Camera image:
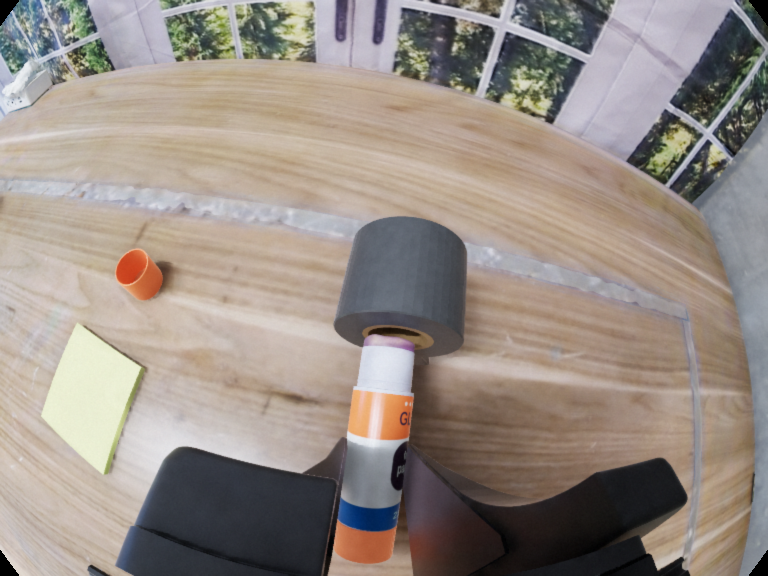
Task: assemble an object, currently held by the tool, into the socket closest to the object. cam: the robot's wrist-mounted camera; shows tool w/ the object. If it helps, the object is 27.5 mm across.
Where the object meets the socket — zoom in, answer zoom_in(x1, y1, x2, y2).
zoom_in(260, 246, 590, 576)
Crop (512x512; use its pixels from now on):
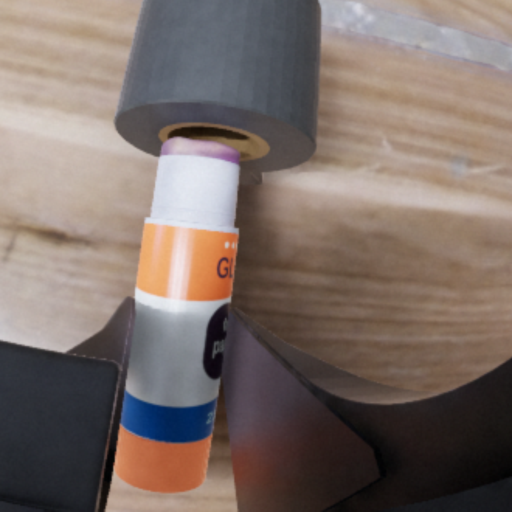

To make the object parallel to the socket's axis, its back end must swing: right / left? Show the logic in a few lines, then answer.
Leading end at (201, 144)
50 mm back along its center line: (180, 310)
If it were straight, that would be at (175, 311)
The difference has a component of 5.4 px right
At about 3.56 px/mm, that's 5.4 / 3.56 = 1.5 mm
Its back end leans asin(1.5 / 50) = 2° that way, so its leading end points left
So: left

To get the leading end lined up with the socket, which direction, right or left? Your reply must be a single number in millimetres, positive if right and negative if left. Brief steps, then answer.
Leading end at (201, 144), socket at (213, 143)
Gap along the axis ≈ 1.0 mm
Pushed straight in, it lands at (201, 141)
Its miss has a component of 12.2 px left
Scale that way ≈ 3.31 px/mm
Offset = 12.2 / 3.31 = 3.7 mm
So: 3.7

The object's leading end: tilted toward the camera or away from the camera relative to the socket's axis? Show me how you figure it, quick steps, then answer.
If it were straight, the object would be seen about 72° from end-on
It's seen about 79° from end-on
Its back end leans 79 - 72 = 7° away from the camera, so its leading end points toward the camera
So: toward

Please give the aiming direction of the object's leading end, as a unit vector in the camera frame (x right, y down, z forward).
[0.12, -0.93, 0.34]
